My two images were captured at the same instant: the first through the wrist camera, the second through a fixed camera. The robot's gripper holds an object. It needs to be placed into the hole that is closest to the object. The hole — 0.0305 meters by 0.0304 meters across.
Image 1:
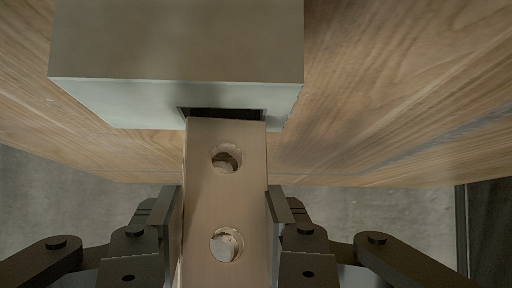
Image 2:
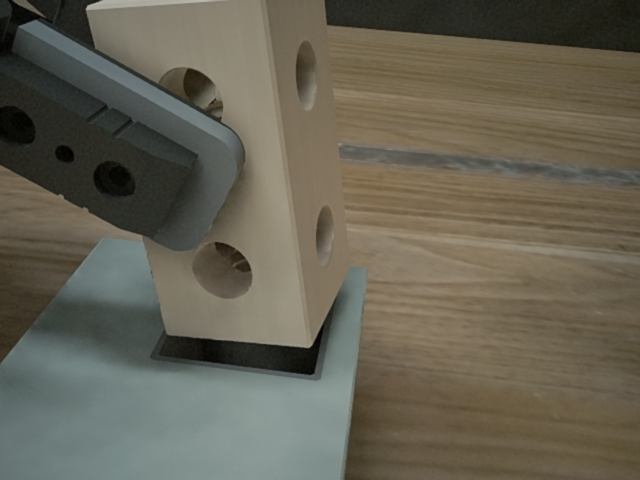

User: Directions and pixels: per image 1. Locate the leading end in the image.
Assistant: (222, 132)
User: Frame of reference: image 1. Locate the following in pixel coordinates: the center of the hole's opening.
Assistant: (223, 118)
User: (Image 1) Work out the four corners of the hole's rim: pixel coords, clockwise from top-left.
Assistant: (179, 107), (263, 109), (259, 127), (189, 126)
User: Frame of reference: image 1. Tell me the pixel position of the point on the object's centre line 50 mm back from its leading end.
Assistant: (221, 261)
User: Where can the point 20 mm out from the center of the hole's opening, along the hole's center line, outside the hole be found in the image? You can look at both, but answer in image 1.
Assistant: (221, 168)
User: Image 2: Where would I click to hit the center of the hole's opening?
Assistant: (251, 318)
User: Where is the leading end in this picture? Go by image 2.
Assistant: (263, 300)
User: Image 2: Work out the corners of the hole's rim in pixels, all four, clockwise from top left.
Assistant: (200, 271), (331, 287), (314, 375), (157, 355)
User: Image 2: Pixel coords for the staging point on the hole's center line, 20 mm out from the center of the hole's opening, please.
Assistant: (252, 235)
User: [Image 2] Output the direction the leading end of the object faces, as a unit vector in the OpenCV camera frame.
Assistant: [0.10, 0.89, 0.45]
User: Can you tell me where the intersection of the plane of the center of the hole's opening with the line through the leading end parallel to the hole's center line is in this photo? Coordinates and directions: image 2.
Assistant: (263, 321)
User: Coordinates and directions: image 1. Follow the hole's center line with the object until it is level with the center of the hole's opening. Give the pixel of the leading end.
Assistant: (222, 120)
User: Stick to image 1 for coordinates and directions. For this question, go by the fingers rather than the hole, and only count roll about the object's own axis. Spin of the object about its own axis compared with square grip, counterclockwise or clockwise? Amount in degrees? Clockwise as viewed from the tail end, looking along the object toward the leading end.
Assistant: clockwise, 7 deg
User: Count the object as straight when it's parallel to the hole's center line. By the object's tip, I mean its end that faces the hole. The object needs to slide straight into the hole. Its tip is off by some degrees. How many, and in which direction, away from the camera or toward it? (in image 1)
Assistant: 10 degrees, away from the camera.
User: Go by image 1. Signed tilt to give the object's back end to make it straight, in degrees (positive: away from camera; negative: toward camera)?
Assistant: +10°
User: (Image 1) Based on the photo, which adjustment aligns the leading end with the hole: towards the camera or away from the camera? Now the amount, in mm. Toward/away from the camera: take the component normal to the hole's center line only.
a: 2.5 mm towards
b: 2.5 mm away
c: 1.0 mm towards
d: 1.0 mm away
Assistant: a
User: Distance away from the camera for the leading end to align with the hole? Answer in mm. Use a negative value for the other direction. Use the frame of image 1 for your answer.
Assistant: -2.5
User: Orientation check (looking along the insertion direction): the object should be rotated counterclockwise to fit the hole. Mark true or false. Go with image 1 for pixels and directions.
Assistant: True
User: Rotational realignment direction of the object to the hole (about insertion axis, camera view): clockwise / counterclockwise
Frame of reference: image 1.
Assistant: counterclockwise
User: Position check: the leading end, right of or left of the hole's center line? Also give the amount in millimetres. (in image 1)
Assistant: left, 0.3 mm
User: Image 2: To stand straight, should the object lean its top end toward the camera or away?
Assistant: toward
